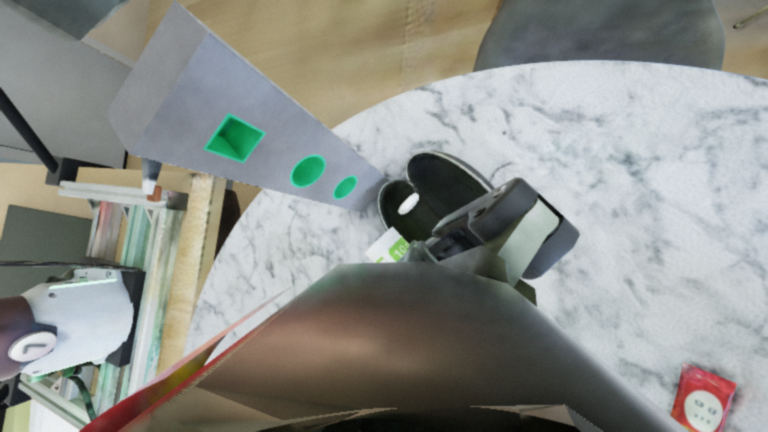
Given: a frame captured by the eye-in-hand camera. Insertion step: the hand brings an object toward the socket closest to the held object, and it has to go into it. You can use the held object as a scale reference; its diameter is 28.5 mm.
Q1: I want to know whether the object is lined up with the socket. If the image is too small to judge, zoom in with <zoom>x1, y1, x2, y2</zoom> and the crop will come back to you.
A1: <zoom>260, 120, 440, 300</zoom>
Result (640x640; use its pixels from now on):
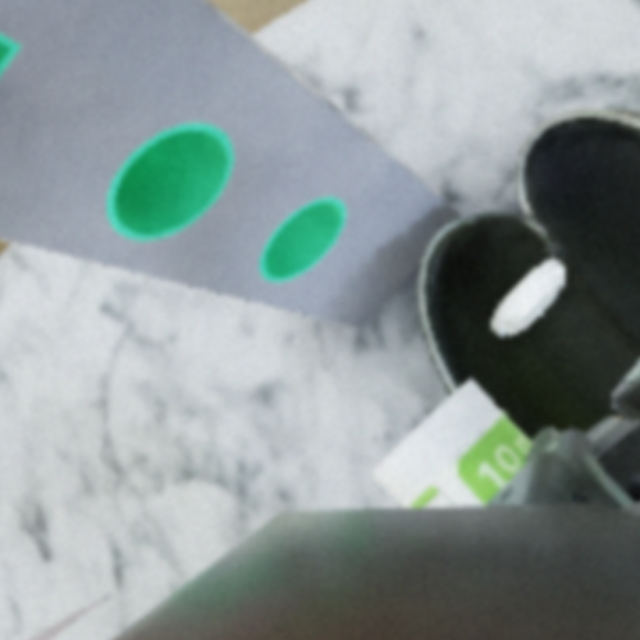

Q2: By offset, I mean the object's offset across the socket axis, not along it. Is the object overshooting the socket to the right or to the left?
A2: right

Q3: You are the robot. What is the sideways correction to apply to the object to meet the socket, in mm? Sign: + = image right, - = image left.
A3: -3.0 mm

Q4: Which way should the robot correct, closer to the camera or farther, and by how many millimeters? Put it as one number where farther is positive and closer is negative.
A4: -2.3 mm

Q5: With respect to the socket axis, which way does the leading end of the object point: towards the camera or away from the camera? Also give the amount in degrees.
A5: Towards, 12°

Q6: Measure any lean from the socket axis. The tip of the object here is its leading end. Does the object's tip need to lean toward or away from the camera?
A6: It needs to lean away from the camera.
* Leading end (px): x=421, y=425
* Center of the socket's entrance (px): x=173, y=184
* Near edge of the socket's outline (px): x=142, y=152
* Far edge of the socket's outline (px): x=199, y=211
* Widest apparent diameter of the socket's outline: 130 px
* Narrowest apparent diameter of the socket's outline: 82 px
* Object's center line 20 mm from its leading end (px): x=487, y=495
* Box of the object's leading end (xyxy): [371, 379, 470, 472]
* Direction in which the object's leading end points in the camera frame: [-0.69, -0.72, 0.08]
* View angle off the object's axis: 89°
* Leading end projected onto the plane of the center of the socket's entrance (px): x=187, y=179
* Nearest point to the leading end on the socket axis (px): x=409, y=433
